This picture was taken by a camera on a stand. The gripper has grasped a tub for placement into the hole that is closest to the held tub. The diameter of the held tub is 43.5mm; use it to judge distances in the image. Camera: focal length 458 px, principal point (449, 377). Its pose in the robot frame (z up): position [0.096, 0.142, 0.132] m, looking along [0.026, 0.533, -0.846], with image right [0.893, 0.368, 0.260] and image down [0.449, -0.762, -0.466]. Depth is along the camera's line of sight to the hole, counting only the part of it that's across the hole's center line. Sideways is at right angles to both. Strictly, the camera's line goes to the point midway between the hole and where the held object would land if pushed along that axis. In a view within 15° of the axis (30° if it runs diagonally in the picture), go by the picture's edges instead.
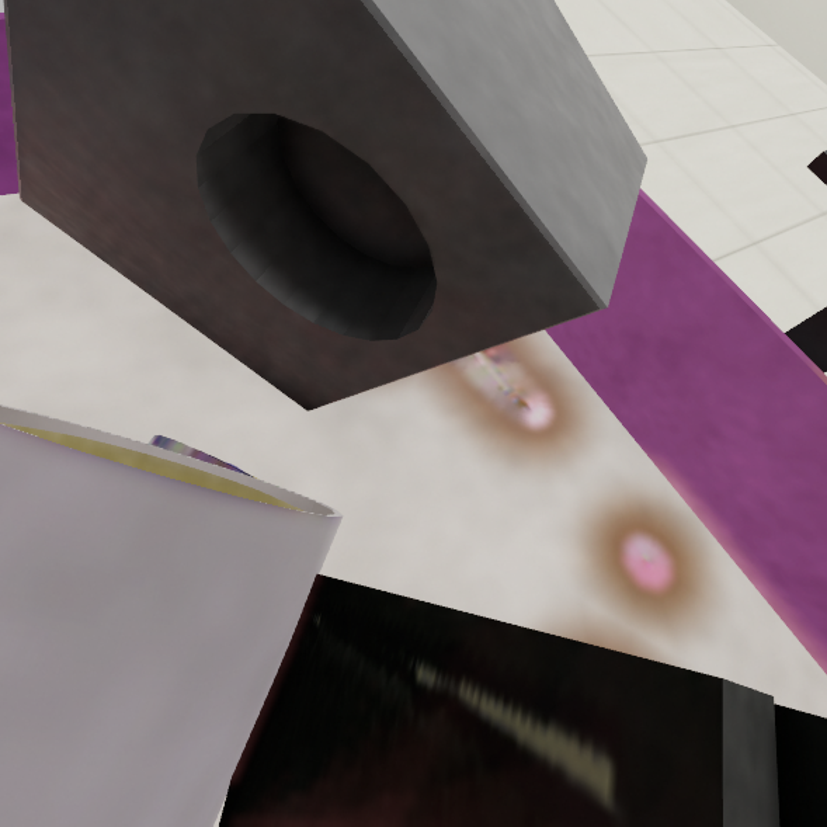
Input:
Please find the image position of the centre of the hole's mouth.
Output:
(316, 250)
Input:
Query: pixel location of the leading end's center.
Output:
(176, 461)
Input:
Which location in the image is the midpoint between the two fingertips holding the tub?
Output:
(91, 635)
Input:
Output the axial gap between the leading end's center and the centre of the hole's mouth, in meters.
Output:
0.046
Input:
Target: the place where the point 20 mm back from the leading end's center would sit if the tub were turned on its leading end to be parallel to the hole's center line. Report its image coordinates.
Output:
(44, 628)
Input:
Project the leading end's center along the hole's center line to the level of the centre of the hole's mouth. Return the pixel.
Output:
(351, 242)
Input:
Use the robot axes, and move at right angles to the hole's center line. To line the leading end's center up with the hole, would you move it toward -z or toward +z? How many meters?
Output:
0.007 m -z
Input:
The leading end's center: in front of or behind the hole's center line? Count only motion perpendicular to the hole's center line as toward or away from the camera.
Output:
in front
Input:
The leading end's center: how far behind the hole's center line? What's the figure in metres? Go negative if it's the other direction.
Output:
-0.009
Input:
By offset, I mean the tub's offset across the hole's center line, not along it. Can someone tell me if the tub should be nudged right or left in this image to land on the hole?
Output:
It should be nudged left.
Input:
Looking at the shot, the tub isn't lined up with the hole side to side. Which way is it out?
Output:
Right
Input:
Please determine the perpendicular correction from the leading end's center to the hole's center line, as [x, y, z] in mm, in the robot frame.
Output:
[-6.9, 0.0, -6.5]
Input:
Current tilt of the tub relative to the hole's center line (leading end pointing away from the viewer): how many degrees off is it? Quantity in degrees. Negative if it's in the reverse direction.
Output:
-12
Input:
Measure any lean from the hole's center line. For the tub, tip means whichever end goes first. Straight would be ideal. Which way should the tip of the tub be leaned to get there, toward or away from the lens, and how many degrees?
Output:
Away from the lens, 12°
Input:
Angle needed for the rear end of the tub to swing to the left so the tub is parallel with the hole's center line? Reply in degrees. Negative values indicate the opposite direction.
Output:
+13
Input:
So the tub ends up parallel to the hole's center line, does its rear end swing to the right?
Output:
no
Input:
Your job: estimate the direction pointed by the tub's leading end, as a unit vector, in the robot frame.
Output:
[-0.13, 0.95, 0.27]
